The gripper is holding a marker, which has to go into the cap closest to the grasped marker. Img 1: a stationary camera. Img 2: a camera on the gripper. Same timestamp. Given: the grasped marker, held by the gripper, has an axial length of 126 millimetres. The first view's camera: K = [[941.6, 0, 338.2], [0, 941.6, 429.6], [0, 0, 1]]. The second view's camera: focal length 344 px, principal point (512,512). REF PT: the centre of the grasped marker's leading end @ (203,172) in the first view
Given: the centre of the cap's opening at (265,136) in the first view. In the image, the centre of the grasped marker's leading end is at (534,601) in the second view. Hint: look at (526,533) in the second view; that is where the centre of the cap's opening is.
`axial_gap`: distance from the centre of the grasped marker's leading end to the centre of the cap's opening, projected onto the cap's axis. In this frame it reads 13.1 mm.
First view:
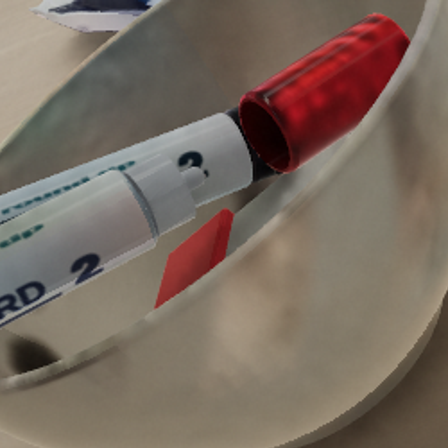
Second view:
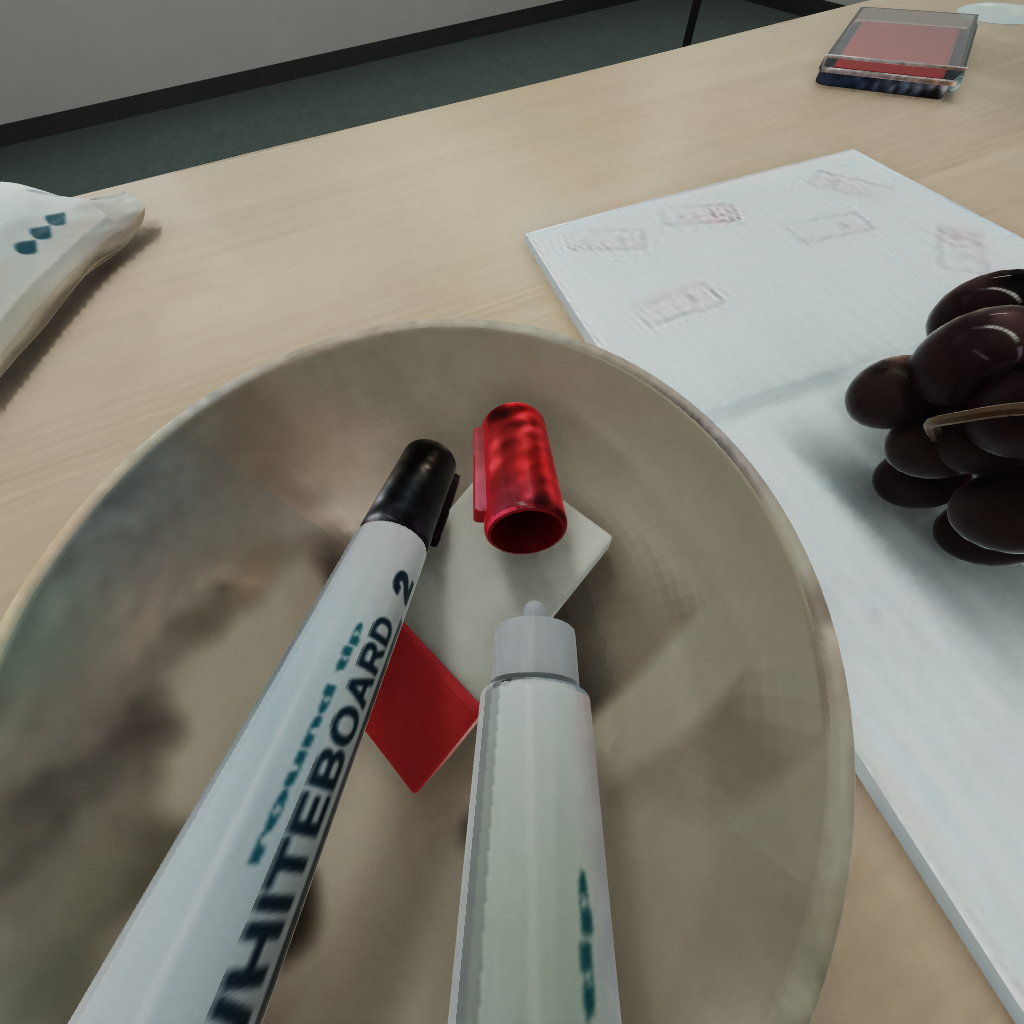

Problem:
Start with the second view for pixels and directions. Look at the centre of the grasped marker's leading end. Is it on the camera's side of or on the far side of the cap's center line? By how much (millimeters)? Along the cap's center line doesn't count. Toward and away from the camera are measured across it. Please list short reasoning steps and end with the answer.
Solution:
The second view: leading end at (534,601), cap at (526,533)
The first view: leading end at (203,172), cap at (265,136)
Let g be the gap along the axis, d the offset away from the second view's camera, and s the offset to the right in the second view
s ≈ -0.1 mm
In the second view it looks 10.3 mm out along the axis: 0.81 g + 0.58 d = 10.3
In the first view it looks -0.6 mm across the axis (down is positive): 0.95 d + 0.31 s = -0.6
Solving: g = 13.1 mm, d = -0.6 mm
Final answer: Camera's side, 0.6 mm
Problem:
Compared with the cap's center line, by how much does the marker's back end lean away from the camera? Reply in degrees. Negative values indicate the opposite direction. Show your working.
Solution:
If it were straight, the marker would be seen about 66° from end-on
It's seen about 62° from end-on
Its back end leans 66 - 62 = 4° towards the camera, so its leading end points away from the camera
Final answer: -4
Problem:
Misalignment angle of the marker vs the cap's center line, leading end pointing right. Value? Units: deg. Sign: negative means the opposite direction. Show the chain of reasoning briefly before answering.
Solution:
Leading end at (534,601)
30 mm back along its center line: (533,897)
If it were straight, that would be at (571,893)
The difference has a component of 37.3 px left
At about 10.61 px/mm, that's 37.3 / 10.61 = 3.5 mm
Its back end leans asin(3.5 / 30) = 7° that way, so its leading end points right
Final answer: 7
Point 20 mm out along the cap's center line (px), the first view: (172,197)
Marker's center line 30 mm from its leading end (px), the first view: (39,256)
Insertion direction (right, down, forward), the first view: [0.73, -0.60, 0.33]
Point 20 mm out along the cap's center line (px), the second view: (541,649)
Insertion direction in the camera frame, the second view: [-0.08, -0.77, 0.63]
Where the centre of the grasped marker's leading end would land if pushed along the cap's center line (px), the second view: (525,531)
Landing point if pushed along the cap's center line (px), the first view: (263,133)
